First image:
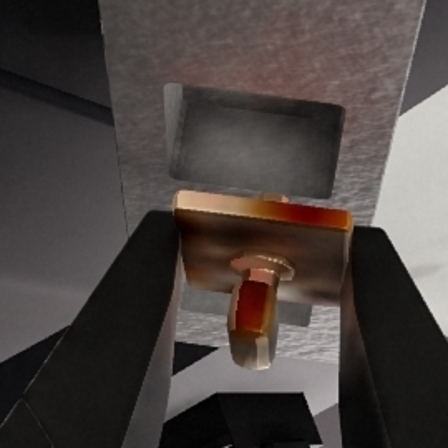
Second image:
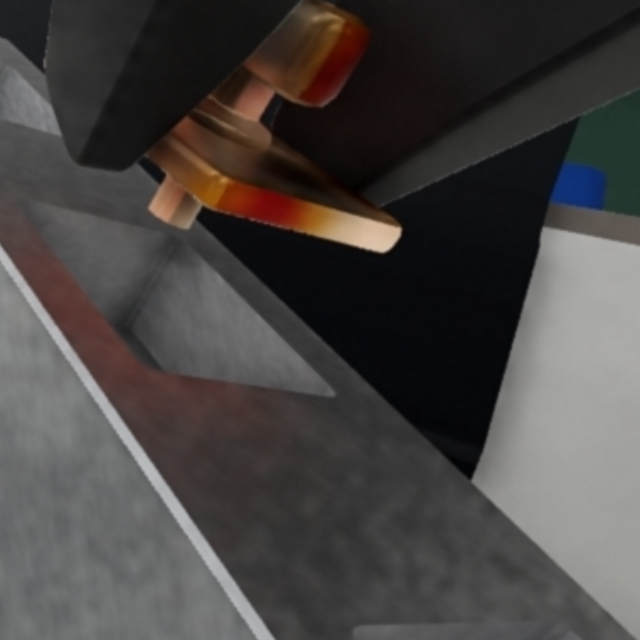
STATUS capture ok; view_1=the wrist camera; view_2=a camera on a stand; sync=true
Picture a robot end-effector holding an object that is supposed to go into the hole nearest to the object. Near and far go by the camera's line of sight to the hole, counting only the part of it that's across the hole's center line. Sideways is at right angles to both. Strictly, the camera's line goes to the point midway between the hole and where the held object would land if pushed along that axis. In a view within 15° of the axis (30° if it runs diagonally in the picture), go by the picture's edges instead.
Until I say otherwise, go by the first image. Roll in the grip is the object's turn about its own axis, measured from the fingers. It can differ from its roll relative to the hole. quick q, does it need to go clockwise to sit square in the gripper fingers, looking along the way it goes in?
yes
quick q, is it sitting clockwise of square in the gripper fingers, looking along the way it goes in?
no
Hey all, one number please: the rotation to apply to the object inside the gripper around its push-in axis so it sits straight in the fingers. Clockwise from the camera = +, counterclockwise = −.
4°
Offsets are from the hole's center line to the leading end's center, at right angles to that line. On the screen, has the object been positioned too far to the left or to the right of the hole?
It has been positioned too far to the right.
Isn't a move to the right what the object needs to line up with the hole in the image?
No
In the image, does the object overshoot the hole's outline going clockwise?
No.
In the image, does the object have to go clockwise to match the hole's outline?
Yes.
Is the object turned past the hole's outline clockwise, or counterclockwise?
counterclockwise
